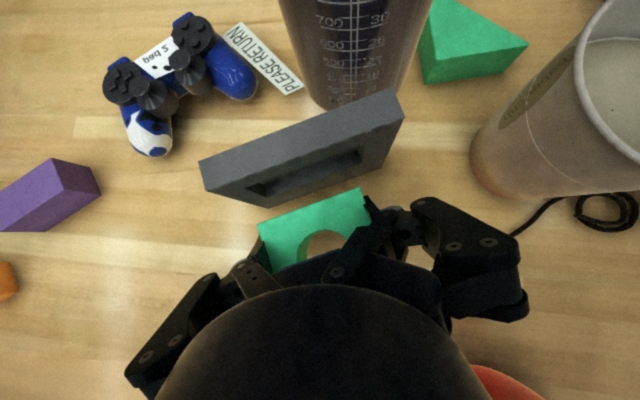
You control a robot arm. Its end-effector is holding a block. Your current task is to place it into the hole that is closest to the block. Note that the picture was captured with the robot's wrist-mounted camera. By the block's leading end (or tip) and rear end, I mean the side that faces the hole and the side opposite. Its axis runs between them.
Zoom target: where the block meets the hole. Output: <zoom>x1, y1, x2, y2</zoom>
<zoom>200, 100, 410, 310</zoom>
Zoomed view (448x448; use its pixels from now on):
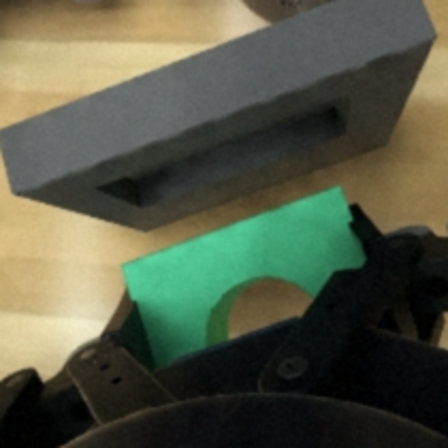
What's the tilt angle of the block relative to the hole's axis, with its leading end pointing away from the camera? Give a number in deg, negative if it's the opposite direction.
-1
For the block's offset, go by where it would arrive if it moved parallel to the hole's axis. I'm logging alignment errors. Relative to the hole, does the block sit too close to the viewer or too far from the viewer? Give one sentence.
It sits too far from the viewer.
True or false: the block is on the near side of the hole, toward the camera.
False
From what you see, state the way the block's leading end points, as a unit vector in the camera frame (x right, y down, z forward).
[-0.33, -0.93, 0.15]
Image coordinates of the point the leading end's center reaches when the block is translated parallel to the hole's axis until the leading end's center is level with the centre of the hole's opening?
(219, 175)
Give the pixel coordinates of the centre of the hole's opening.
(232, 158)
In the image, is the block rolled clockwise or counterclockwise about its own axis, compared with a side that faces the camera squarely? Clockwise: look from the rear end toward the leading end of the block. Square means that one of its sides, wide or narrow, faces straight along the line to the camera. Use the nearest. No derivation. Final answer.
counterclockwise
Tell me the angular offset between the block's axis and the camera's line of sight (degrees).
82 deg
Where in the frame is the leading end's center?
(237, 230)
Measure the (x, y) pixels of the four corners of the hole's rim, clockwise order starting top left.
(93, 188), (351, 93), (345, 134), (142, 208)
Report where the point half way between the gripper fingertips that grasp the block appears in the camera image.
(251, 262)
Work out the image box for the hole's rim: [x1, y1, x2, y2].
[93, 93, 351, 208]
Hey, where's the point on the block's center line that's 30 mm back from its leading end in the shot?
(266, 314)
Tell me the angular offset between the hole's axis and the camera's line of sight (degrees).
74 deg
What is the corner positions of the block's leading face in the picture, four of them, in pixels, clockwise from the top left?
(119, 264), (340, 184), (337, 200), (156, 266)
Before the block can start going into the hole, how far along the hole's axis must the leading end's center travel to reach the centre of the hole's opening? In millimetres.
20.3 mm
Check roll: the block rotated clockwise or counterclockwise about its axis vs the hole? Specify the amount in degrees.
counterclockwise, 1 deg
